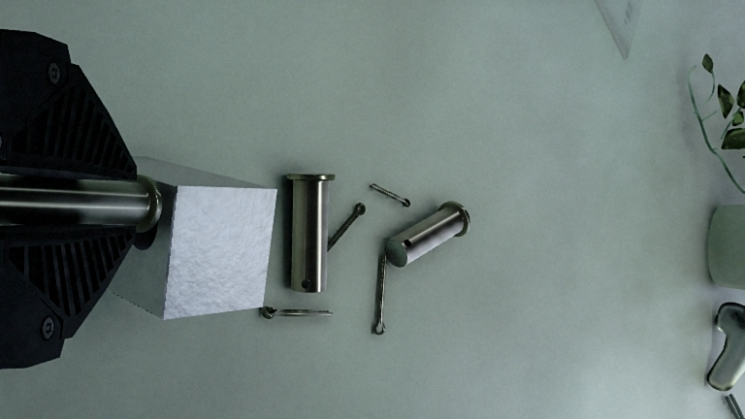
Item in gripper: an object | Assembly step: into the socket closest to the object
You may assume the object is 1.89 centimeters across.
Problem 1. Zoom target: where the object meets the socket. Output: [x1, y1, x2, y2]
[0, 50, 300, 350]
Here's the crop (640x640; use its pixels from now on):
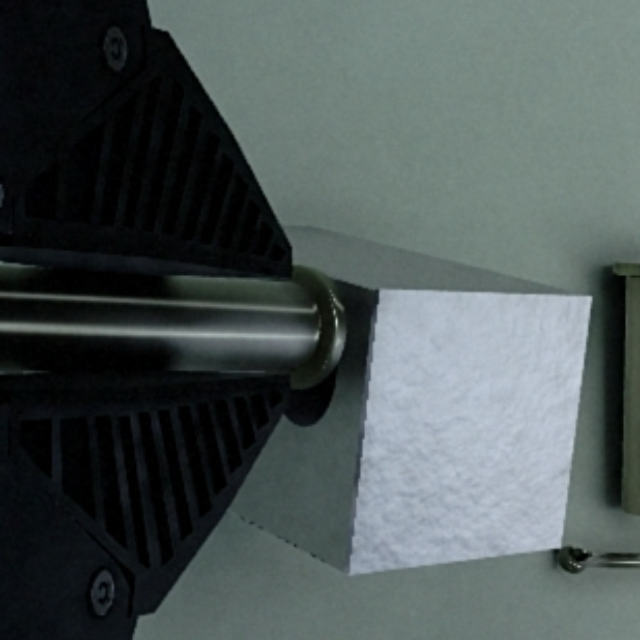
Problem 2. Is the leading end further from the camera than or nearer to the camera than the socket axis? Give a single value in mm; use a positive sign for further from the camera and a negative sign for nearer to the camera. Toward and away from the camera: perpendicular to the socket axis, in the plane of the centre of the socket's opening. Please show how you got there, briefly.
Leading end at (305, 327), socket at (303, 365)
Gap along the axis ≈ 4.8 mm
Pushed straight in, it lands at (333, 327)
Its miss has a component of 30.0 px nearer to the camera
Scale that way ≈ 3.38 px/mm
Offset = 30.0 / 3.38 = 8.9 mm
Answer: -8.9
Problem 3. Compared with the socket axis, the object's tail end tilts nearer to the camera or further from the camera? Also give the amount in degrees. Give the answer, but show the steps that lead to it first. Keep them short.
If it were straight, the object would be seen about 60° from end-on
It's seen about 49° from end-on
Its tail end leans 60 - 49 = 11° nearer to the camera, so its leading end points further from the camera
Answer: Nearer, 11°
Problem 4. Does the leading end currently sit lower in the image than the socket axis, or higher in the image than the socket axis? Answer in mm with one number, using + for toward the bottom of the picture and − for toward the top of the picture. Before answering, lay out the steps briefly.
Leading end at (305, 327), socket at (303, 365)
Gap along the axis ≈ 4.8 mm
Pushed straight in, it lands at (333, 327)
Its miss has a component of 37.7 px toward the top of the picture
Scale that way ≈ 6.33 px/mm
Offset = 37.7 / 6.33 = 6.0 mm
Answer: -6.0
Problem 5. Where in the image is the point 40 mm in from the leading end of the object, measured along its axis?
(60, 320)
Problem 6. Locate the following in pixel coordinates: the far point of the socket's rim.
(271, 364)
